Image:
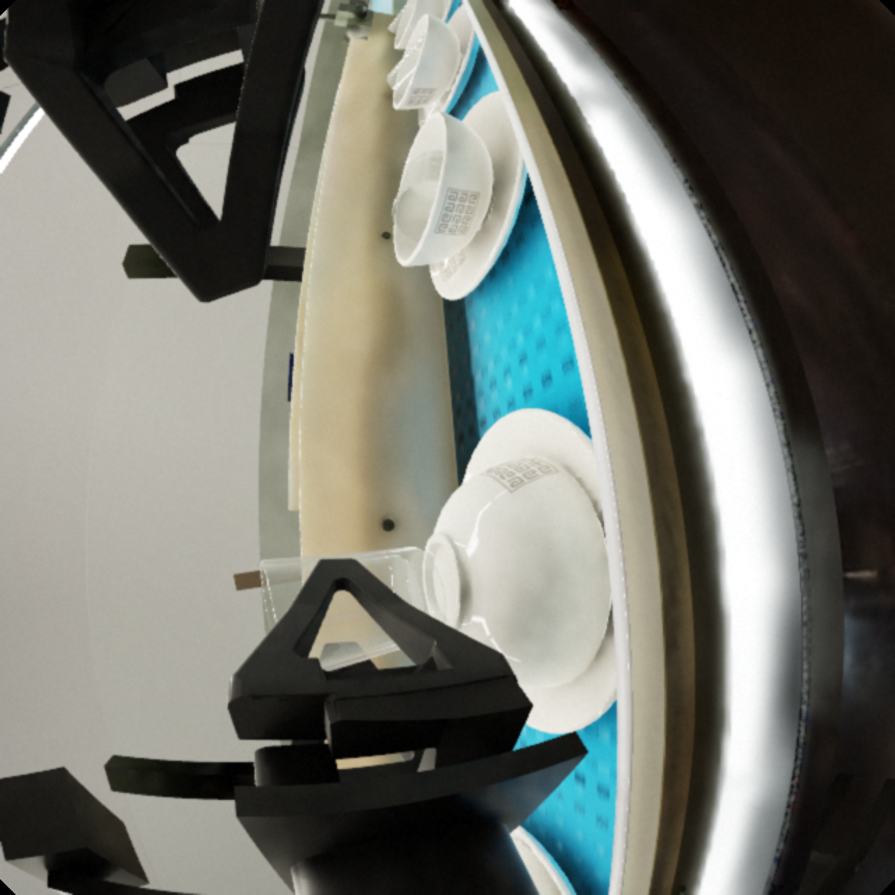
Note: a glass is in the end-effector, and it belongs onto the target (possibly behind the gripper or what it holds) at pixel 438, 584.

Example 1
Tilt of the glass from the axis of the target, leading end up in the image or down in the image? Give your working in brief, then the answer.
Leading end at [425, 591]
50 mm back along its center line: [312, 614]
If it were straight, that would be at [309, 599]
The difference has a component of 14.5 px down in the image
At about 2.47 px/mm, that's 14.5 / 2.47 = 5.9 mm
Its back end leans asin(5.9 / 50) = 7° that way, so its leading end points up in the image
Answer: Up
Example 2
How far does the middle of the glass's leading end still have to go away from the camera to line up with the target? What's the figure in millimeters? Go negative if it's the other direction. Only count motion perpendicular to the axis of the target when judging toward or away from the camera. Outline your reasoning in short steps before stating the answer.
Leading end at [425, 591], target at [438, 584]
Gap along the axis ≈ 6.9 mm
Pushed straight on, it lands at [440, 589]
Its miss has a component of 1.5 px closer to the camera
Scale that way ≈ 0.77 px/mm
Offset = 1.5 / 0.77 = 1.9 mm
Answer: 1.9
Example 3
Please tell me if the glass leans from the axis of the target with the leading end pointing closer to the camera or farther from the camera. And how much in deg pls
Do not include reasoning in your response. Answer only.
7 degrees farther
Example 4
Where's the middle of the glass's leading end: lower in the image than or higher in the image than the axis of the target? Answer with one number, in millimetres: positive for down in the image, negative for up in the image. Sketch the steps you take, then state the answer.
Leading end at [425, 591], target at [438, 584]
Gap along the axis ≈ 6.9 mm
Pushed straight on, it lands at [440, 589]
Its miss has a component of 6.0 px down in the image
Scale that way ≈ 2.24 px/mm
Offset = 6.0 / 2.24 = 2.7 mm
Answer: 2.7
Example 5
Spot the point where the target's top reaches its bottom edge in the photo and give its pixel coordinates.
[444, 635]
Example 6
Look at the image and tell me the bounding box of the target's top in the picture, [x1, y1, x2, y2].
[422, 533, 459, 634]
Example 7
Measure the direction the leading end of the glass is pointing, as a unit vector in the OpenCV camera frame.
[0.86, -0.06, 0.50]
